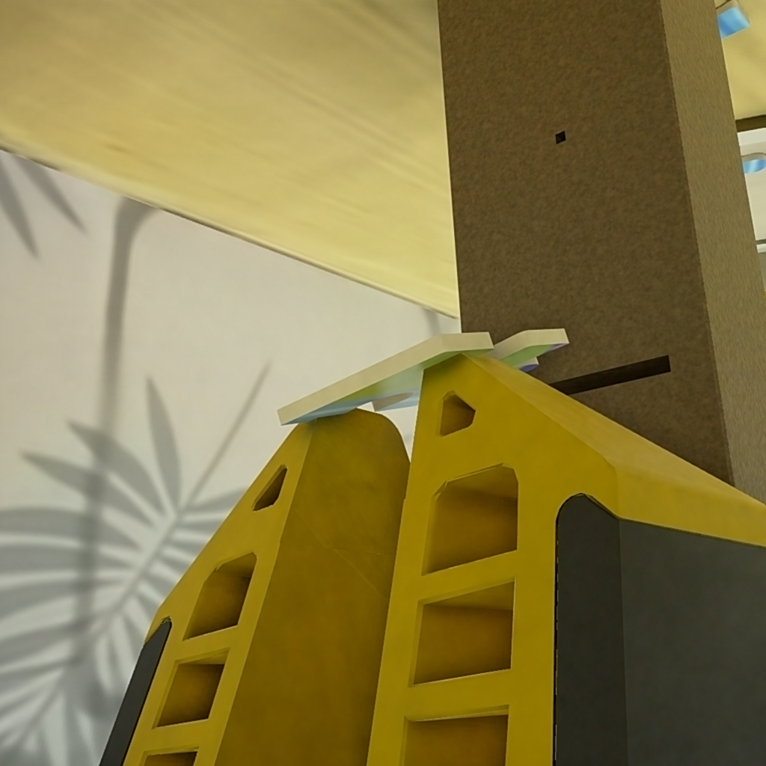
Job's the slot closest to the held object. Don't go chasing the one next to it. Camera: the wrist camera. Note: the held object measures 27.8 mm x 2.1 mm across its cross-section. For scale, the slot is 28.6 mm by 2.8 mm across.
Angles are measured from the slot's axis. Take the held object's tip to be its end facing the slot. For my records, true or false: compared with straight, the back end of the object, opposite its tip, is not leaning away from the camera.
True
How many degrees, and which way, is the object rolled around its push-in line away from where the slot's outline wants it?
6.6° counterclockwise.
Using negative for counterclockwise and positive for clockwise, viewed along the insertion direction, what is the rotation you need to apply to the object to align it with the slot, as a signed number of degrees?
+6.6°
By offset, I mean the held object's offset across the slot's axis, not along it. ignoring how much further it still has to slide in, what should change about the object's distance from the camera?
make it closer
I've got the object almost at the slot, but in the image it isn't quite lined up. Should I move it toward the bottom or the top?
top
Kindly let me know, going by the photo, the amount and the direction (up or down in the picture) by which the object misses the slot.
Down, 0.8 mm
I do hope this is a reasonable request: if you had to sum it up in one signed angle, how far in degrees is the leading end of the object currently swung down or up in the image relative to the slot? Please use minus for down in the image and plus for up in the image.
+12.2°
